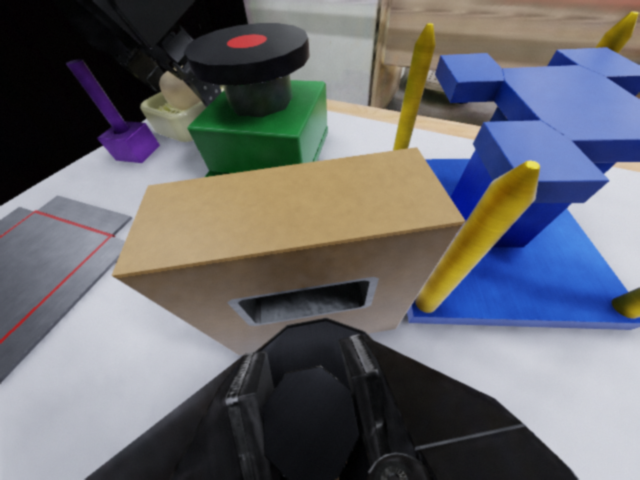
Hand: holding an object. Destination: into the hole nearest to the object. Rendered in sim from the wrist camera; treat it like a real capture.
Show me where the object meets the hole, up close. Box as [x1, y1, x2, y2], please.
[140, 190, 430, 480]
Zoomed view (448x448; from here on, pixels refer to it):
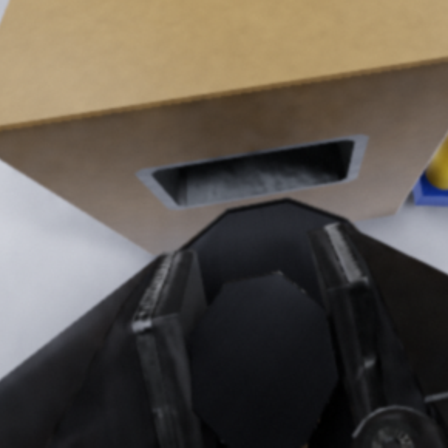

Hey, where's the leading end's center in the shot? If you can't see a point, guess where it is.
x=262, y=214

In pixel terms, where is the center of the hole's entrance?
x=258, y=176

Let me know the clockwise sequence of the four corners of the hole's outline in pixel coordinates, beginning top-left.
x=148, y=171, x=355, y=138, x=346, y=180, x=179, y=207

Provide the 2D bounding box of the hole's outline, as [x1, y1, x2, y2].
[148, 138, 355, 207]

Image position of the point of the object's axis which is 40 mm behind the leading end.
x=289, y=397

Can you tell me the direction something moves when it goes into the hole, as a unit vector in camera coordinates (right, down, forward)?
[-0.14, -0.80, 0.59]

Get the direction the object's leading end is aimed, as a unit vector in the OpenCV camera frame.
[-0.17, -0.83, 0.53]

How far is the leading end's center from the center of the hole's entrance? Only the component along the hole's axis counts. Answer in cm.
1.10 cm

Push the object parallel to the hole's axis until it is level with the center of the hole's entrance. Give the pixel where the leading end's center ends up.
x=258, y=176

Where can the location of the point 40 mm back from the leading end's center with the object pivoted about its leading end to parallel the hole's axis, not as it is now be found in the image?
x=284, y=399

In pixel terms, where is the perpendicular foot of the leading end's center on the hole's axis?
x=263, y=213

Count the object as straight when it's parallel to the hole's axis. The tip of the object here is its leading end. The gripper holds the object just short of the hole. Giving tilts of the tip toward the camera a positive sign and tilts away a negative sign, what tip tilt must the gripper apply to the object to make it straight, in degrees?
-4°

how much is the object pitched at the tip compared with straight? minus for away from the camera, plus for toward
+4°

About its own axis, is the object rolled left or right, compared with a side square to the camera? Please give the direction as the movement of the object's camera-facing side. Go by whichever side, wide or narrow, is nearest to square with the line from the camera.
left

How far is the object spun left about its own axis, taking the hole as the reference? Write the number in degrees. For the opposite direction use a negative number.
+1
